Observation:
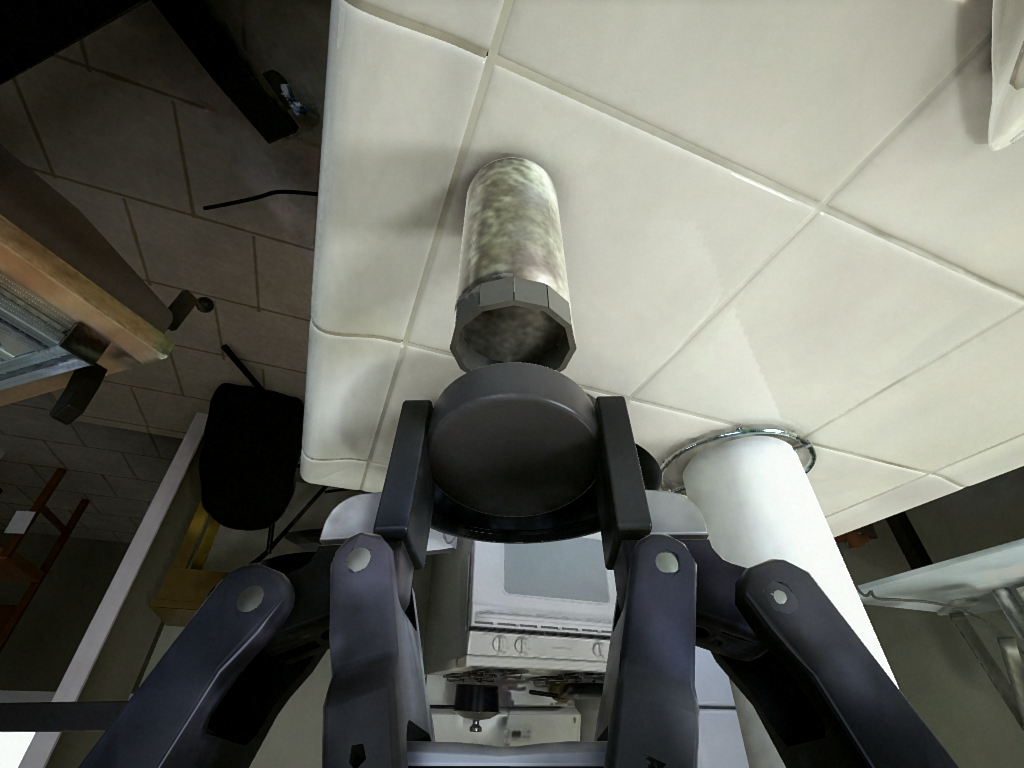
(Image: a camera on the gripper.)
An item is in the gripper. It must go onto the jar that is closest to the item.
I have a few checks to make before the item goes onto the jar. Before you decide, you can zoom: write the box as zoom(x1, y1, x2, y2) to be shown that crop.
zoom(370, 240, 690, 560)
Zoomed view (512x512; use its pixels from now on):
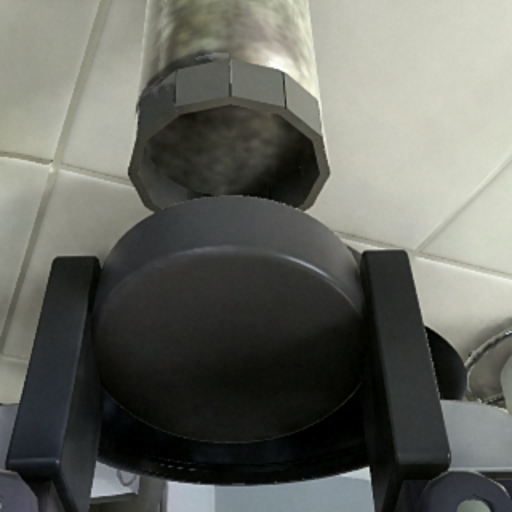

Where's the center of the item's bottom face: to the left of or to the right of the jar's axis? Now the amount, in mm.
Right, 0.1 mm

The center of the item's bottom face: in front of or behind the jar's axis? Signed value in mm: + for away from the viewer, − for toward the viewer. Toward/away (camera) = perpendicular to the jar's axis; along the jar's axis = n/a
+0.1

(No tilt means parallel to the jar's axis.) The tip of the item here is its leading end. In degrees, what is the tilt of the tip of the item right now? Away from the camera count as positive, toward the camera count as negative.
+14°

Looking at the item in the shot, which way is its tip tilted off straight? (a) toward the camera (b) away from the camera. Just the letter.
b

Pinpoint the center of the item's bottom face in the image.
(230, 301)

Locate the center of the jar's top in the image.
(228, 174)

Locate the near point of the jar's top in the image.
(228, 97)

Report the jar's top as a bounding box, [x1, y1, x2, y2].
[128, 97, 329, 236]

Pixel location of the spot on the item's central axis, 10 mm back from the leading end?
(230, 345)

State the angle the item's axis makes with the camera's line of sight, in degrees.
44°

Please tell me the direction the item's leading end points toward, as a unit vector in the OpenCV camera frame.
[0.00, -0.62, 0.78]

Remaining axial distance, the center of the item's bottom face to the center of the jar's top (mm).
29.4 mm

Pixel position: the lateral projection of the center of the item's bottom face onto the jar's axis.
(230, 301)

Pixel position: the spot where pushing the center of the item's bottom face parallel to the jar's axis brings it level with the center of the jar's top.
(229, 174)
